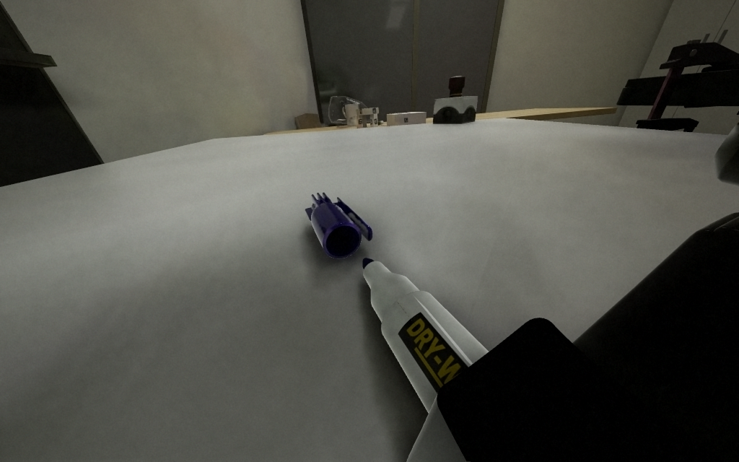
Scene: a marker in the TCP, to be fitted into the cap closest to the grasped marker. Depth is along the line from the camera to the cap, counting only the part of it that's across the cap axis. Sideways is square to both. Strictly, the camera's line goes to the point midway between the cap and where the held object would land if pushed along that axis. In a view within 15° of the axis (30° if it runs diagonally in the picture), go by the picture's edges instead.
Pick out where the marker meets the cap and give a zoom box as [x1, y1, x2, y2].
[300, 210, 410, 320]
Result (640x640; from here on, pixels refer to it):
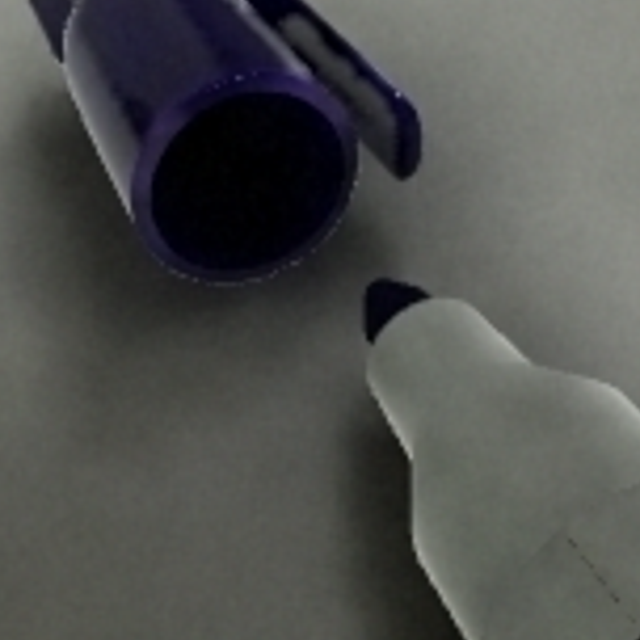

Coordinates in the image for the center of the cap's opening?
(250, 183)

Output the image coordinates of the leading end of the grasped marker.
(376, 289)

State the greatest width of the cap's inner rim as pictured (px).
205 px

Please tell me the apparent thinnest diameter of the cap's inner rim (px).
167 px

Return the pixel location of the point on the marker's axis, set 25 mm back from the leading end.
(592, 567)

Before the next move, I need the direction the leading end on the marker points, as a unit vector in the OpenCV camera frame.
[-0.39, -0.38, 0.84]

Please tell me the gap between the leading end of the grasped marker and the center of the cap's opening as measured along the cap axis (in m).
0.0112 m

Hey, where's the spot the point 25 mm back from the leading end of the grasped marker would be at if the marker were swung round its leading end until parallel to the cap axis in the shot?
(599, 591)

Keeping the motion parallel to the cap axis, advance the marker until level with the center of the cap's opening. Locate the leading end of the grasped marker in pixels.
(310, 199)

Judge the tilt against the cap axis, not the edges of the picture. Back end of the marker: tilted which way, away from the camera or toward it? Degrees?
Toward the camera, 3.7°

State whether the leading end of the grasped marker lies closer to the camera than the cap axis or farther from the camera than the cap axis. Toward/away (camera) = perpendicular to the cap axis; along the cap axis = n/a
farther

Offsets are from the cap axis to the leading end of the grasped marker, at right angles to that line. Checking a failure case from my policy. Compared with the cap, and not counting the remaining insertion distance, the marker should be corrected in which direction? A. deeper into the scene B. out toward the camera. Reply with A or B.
B

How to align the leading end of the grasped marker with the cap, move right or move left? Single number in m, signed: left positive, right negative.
0.0026

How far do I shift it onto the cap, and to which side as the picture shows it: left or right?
2.6 mm to the left

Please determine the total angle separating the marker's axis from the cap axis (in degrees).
3.8 degrees
